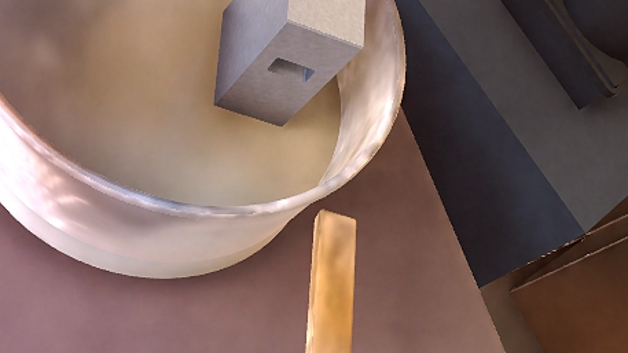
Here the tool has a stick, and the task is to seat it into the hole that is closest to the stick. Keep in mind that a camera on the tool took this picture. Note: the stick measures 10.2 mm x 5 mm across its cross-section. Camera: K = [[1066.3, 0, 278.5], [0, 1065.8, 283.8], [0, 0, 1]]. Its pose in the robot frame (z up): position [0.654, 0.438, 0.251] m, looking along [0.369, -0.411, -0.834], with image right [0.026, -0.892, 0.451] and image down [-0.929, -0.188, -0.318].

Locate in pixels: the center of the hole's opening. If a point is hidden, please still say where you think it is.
x=291, y=70
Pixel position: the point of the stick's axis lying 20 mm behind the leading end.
x=332, y=281
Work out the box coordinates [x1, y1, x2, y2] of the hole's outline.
[265, 57, 316, 83]
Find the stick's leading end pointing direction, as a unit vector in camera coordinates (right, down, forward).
[0.07, -0.81, 0.59]
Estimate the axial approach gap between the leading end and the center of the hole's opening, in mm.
50.6 mm
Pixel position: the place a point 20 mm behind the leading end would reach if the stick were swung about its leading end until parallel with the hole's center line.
x=332, y=290
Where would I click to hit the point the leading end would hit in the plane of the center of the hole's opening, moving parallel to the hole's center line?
x=343, y=53
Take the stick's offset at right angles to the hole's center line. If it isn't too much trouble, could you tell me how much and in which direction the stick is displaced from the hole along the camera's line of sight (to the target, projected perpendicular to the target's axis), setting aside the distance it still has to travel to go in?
9.7 mm toward the camera
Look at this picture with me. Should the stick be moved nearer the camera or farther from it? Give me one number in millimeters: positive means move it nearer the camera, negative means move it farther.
-9.7 mm
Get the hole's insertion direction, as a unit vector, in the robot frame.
[1.00, -0.04, 0.00]
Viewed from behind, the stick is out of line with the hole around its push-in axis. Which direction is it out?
Counterclockwise
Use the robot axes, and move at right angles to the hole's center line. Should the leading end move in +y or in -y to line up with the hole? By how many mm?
+y, 8.4 mm
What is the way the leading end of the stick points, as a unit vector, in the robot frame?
[0.97, -0.15, -0.20]
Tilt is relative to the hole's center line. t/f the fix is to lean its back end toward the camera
false
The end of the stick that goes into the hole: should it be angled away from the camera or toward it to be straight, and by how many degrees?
Toward the camera, 13°
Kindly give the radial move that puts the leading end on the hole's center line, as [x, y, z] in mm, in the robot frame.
[0.4, 8.4, -15.0]
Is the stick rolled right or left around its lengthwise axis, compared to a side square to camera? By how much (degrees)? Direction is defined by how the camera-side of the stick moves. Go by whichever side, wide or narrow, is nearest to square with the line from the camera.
Right, 22°
